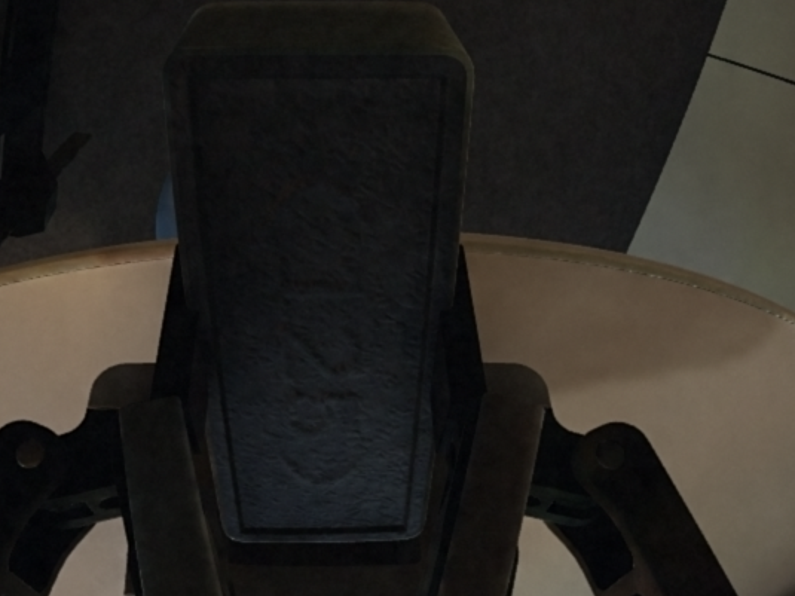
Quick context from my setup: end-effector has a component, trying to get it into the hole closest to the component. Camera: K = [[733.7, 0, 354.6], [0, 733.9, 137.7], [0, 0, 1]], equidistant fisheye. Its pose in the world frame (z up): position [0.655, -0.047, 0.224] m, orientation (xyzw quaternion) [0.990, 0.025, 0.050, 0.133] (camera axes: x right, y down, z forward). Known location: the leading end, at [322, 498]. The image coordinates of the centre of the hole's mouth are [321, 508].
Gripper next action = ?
Tilt the component's back end 8° to the right and 15° toward the viewer, pivoting on its leading end. Then slide it straight in.
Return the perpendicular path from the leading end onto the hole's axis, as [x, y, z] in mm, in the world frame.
[0.3, -0.1, 0.1]
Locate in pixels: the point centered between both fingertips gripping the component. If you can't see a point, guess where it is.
[319, 266]
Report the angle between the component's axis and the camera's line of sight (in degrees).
37°
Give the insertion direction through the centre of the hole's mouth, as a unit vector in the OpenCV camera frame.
[-0.11, 0.76, 0.64]
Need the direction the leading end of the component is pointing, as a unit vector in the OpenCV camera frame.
[-0.02, 0.91, 0.42]
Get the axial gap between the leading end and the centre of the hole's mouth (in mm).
8.2 mm
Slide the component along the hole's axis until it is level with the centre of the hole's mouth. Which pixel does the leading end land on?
[320, 508]
